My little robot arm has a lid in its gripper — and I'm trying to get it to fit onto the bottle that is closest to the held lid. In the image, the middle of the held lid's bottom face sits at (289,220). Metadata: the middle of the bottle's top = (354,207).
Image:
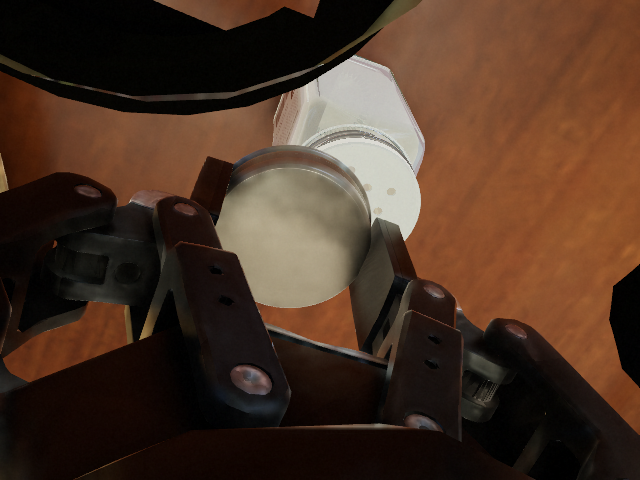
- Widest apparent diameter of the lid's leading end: 163 px
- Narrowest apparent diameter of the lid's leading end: 145 px
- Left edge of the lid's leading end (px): (209,228)
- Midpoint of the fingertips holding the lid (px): (290,220)
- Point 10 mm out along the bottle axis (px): (357,222)
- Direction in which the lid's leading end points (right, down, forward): [-0.02, -0.47, 0.88]
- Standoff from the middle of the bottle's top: 13 mm
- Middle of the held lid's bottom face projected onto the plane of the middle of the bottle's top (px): (289,200)
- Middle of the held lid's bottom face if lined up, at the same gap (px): (358,227)
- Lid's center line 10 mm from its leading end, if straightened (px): (290,237)
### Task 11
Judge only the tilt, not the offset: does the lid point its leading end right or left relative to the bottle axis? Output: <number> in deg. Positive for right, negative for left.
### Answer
1
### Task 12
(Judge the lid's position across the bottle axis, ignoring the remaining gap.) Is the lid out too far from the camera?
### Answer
No
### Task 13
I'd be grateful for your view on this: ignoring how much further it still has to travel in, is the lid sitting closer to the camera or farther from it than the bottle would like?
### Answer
closer
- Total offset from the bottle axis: 19 mm
